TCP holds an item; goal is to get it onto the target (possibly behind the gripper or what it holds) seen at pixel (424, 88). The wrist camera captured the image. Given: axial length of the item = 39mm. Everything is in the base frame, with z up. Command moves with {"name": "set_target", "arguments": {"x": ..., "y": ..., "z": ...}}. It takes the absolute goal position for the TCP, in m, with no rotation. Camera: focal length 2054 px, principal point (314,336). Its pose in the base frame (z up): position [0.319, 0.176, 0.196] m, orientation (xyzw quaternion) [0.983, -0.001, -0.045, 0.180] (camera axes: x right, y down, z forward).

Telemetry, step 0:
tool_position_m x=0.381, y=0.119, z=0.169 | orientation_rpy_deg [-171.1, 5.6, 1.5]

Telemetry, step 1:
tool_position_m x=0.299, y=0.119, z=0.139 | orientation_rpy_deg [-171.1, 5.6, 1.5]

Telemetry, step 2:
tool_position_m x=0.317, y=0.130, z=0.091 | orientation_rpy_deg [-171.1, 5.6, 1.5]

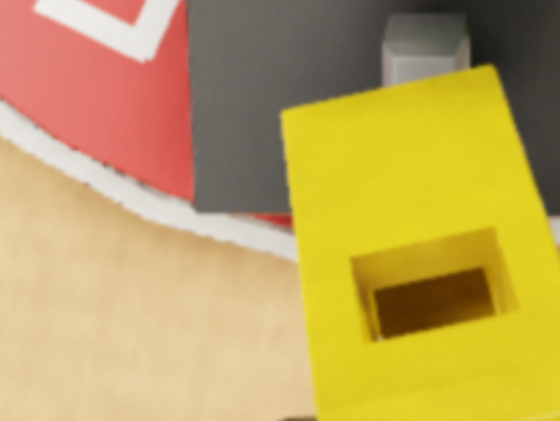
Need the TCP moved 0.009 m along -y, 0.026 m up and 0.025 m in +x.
{"name": "set_target", "arguments": {"x": 0.342, "y": 0.121, "z": 0.117}}
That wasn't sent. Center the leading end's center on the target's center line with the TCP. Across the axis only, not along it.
{"name": "set_target", "arguments": {"x": 0.317, "y": 0.130, "z": 0.091}}
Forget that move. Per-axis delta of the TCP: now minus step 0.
x=-0.064, y=0.011, z=-0.078
